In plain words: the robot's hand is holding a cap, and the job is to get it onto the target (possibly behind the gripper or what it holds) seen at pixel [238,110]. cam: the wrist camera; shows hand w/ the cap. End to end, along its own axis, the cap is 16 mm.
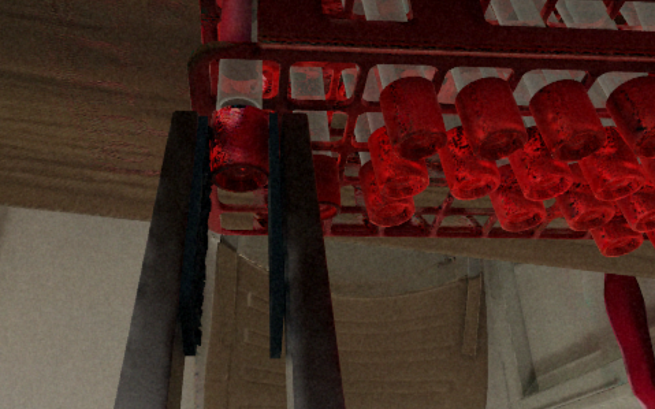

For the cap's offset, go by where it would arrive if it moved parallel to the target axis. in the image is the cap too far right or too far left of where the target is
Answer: too far right
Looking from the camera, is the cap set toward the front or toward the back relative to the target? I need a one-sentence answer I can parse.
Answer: It is set toward the front.
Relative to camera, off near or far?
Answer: Near
